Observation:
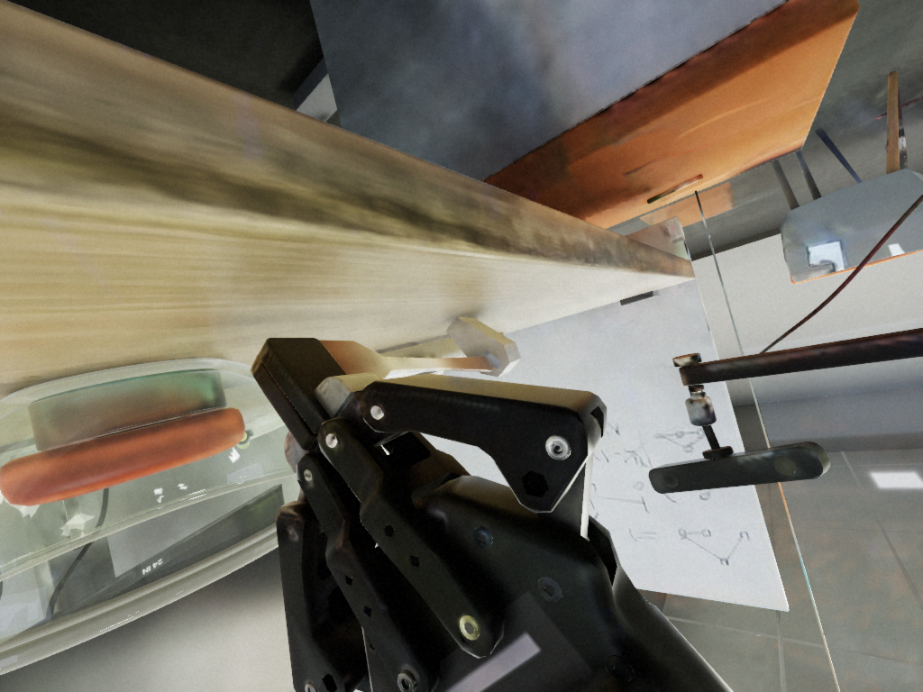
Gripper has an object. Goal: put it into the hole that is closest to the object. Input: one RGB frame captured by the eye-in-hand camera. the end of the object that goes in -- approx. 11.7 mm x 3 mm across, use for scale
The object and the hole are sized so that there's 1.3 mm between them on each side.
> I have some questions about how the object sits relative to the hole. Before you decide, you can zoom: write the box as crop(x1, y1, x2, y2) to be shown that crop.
crop(430, 310, 530, 410)
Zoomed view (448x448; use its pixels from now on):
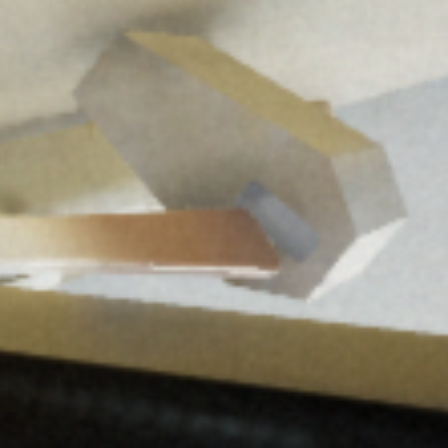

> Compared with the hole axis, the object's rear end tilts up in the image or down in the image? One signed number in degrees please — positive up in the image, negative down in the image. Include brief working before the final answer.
Leading end at x=262, y=242
50 mm back along its center line: x=87, y=244
If it were straight, that would be at x=167, y=276
The difference has a component of 28.9 px up in the image
At about 7.89 px/mm, that's 28.9 / 7.89 = 3.7 mm
Its rear end leans asin(3.7 / 50) = 4° that way, so its leading end points down in the image
Answer: 4

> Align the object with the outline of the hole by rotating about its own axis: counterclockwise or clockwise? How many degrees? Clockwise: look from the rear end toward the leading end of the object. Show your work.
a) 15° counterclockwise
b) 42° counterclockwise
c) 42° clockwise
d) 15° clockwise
Across its leading end, its midline runs from x=244, y=212 to x=279, y=272
Matched to the hole, that would run from x=238, y=218 to x=286, y=266
So it's rolled about 15° clockwise
Answer: a

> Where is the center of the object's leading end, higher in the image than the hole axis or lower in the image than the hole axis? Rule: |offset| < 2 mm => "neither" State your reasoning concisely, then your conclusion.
Leading end at x=262, y=242, hole at x=277, y=221
Gap along the axis ≈ 4.3 mm
Pushed straight in, it lands at x=268, y=239
Its miss has a component of 18.6 px down in the image
Scale that way ≈ 6.46 px/mm
Offset = 18.6 / 6.46 = 2.9 mm
Answer: lower

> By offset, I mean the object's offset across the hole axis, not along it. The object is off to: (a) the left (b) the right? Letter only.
a

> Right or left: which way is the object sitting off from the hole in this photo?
left

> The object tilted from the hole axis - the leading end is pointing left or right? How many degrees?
13° right

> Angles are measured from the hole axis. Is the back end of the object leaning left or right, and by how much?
Left, 13°
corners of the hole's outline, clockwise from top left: x=253, y=177, x=323, y=238, x=300, y=265, x=231, y=205
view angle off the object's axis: 26°
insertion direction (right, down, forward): [0.30, -0.04, 0.95]
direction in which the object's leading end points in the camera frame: [0.50, 0.04, 0.86]
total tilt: 13°
